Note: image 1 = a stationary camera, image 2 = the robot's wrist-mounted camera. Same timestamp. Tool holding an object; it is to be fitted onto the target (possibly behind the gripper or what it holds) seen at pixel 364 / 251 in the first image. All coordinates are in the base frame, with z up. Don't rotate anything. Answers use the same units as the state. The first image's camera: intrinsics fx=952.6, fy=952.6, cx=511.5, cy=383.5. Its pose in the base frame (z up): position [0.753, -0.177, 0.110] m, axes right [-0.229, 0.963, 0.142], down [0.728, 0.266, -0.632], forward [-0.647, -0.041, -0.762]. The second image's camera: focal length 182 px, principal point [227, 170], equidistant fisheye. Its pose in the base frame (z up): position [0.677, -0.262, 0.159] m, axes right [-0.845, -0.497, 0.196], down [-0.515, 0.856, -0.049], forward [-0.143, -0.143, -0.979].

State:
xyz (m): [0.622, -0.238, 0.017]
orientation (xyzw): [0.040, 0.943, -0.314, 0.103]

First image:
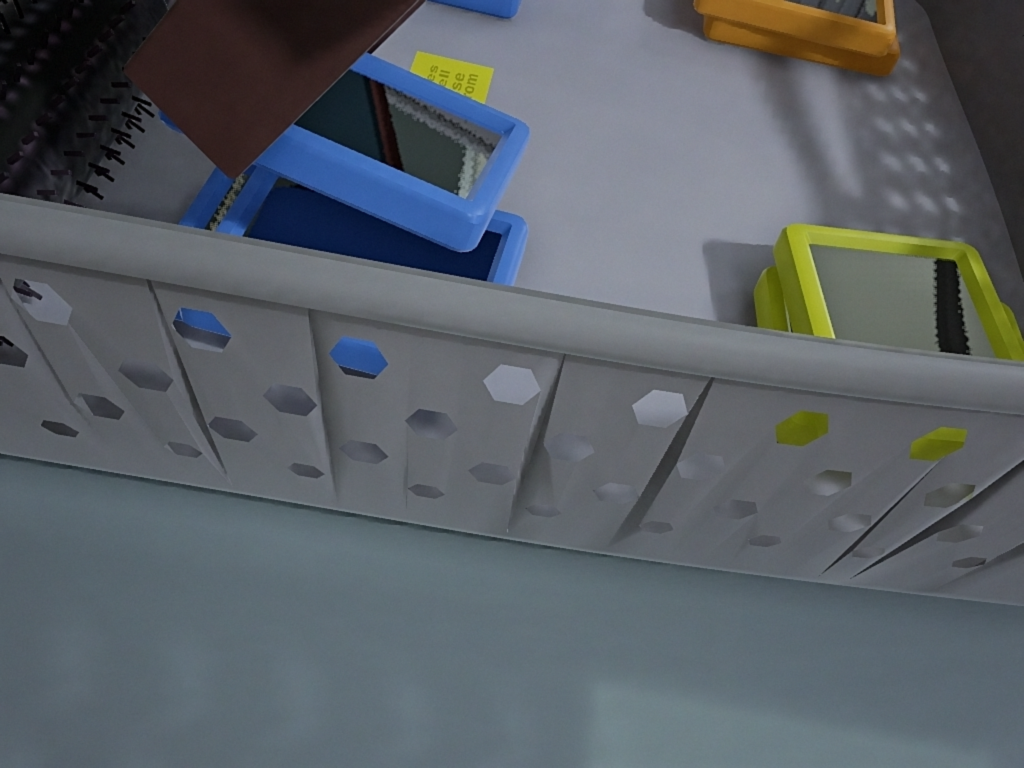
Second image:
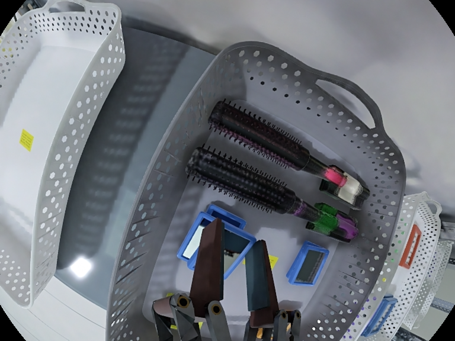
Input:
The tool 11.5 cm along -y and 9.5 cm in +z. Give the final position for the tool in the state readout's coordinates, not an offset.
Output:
[0.622, -0.353, 0.112]
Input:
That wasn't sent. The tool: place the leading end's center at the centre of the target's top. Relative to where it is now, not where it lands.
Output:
[0.010, 0.005, -0.015]
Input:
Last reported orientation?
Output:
[0.040, 0.943, -0.314, 0.103]
